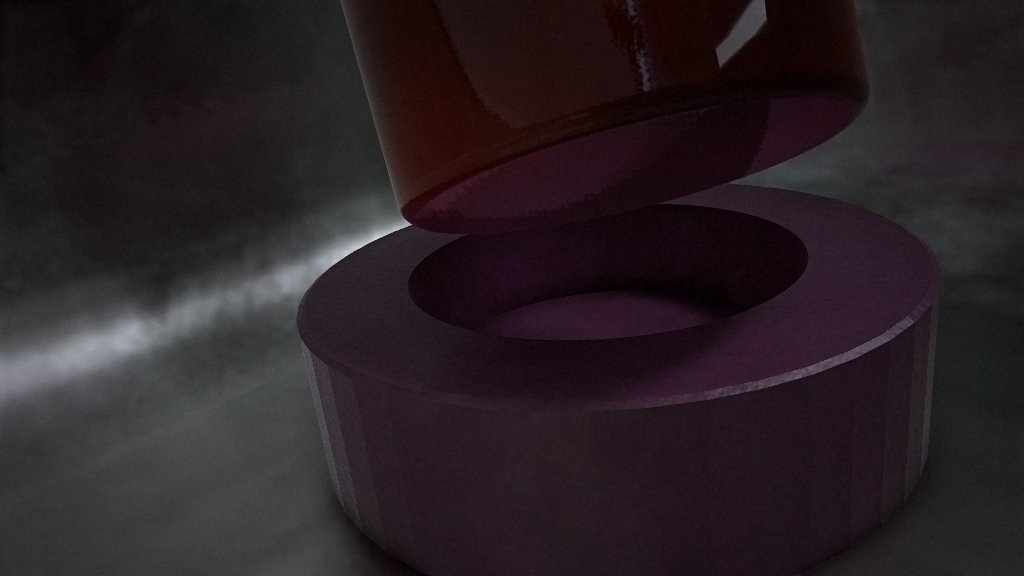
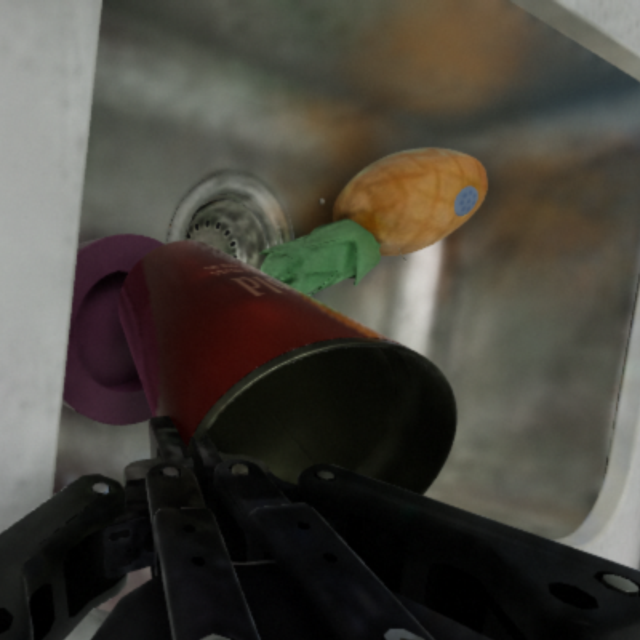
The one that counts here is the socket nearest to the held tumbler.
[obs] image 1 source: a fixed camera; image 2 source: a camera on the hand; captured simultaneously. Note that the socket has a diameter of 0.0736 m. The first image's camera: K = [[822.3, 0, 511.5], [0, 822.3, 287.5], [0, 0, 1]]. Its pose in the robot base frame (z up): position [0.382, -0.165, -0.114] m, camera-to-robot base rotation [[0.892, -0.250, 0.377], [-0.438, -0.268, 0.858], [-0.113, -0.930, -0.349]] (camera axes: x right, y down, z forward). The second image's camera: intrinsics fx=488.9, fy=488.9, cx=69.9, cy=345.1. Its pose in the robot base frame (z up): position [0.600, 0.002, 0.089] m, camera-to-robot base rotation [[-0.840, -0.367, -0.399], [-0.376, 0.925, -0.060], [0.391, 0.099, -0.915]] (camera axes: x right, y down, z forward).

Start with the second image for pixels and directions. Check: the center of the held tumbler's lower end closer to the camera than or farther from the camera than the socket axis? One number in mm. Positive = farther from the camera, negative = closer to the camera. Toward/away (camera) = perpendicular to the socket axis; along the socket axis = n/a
16.4
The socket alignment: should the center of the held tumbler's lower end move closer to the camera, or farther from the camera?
Closer
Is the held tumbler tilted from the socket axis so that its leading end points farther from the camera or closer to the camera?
Farther
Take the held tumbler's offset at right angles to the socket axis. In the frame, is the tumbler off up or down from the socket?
up
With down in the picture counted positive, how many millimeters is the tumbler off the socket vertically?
-20.6 mm
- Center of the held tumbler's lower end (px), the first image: (629, 178)
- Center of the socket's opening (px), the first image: (601, 257)
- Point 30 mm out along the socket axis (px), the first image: (588, 97)
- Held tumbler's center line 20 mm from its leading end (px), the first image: (599, 52)
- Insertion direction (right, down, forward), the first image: [0.11, 0.93, 0.35]
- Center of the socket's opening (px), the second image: (130, 331)
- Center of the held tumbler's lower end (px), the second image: (177, 299)
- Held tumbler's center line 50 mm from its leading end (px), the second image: (210, 338)
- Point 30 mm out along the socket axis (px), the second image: (158, 335)
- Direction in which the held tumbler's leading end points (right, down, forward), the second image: [-0.12, -0.45, 0.88]
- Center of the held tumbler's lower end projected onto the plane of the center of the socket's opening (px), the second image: (157, 299)
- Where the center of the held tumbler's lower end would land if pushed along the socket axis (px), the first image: (637, 307)
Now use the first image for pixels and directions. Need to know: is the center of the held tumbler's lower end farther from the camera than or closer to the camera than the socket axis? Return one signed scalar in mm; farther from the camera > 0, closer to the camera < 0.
-25.7
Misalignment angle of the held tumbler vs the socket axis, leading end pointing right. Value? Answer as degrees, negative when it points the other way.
9
